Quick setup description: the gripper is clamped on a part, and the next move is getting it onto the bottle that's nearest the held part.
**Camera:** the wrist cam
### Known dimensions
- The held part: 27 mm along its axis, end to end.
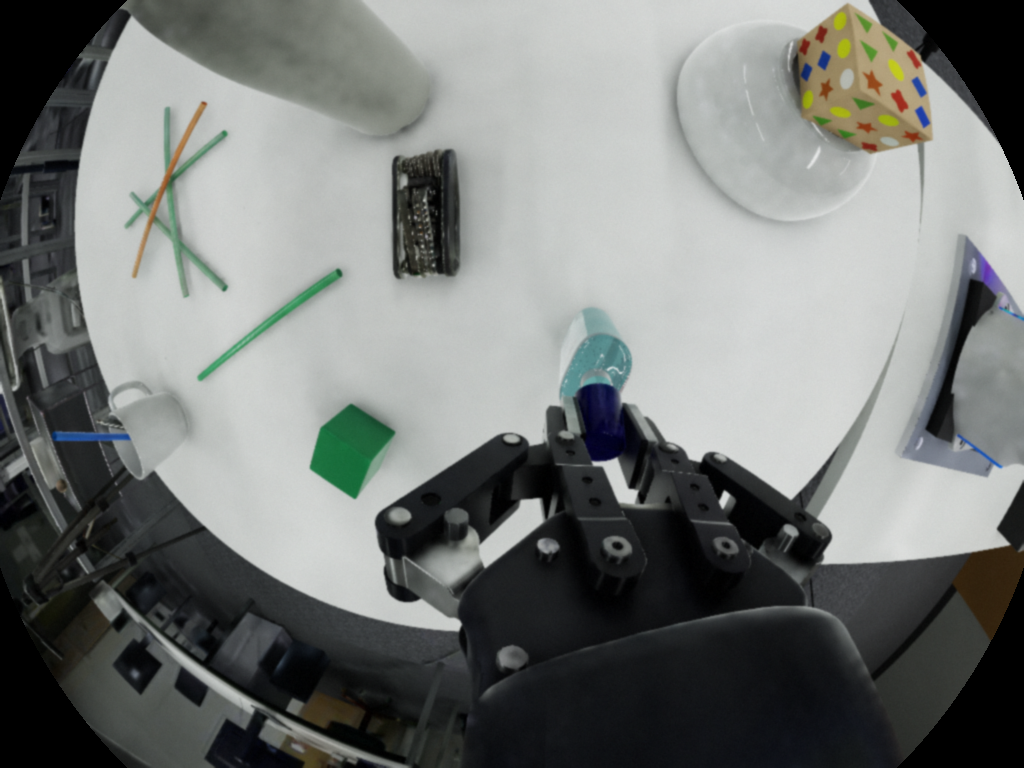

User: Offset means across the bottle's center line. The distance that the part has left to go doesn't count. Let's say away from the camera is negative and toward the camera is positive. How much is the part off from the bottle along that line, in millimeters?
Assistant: -1.9 mm
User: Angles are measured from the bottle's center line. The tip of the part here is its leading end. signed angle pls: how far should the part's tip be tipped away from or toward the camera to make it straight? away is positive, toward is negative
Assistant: +27°
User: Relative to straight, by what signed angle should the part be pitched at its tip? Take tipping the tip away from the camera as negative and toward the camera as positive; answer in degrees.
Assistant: -27°
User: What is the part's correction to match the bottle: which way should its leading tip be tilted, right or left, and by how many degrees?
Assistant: Left, 7 degrees
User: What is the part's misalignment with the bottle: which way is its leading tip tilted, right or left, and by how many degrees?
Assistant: Right, 7 degrees
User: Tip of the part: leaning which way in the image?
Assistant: Right
